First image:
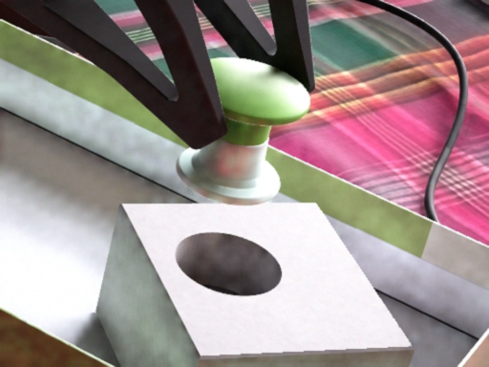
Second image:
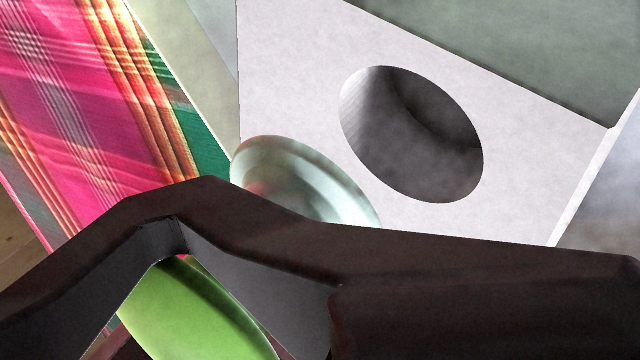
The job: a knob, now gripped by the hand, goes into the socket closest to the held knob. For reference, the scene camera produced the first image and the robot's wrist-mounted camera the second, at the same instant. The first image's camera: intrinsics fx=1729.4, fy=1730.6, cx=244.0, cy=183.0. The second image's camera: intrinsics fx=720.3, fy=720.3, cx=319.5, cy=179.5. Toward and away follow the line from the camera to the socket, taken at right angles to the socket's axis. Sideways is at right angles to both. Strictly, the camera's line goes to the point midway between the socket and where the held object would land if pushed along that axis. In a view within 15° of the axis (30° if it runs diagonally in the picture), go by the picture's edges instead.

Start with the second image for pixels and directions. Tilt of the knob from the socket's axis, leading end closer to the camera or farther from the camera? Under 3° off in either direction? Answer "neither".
neither
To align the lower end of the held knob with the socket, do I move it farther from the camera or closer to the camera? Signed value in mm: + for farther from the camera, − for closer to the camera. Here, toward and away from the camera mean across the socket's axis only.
7.4
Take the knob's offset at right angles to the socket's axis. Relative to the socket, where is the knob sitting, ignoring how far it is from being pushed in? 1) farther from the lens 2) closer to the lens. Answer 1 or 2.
2
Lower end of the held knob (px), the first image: [227, 177]
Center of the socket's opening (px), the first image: [228, 263]
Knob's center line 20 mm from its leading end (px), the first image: [242, 118]
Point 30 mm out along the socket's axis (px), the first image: [250, 180]
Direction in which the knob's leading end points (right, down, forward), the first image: [-0.21, 0.84, 0.50]
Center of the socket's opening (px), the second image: [406, 138]
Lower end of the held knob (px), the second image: [308, 208]
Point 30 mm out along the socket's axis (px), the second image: [319, 235]
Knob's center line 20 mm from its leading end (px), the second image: [231, 291]
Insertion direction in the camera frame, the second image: [0.58, -0.60, 0.55]
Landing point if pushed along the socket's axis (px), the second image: [407, 104]
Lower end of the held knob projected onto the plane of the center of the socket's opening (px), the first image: [204, 266]
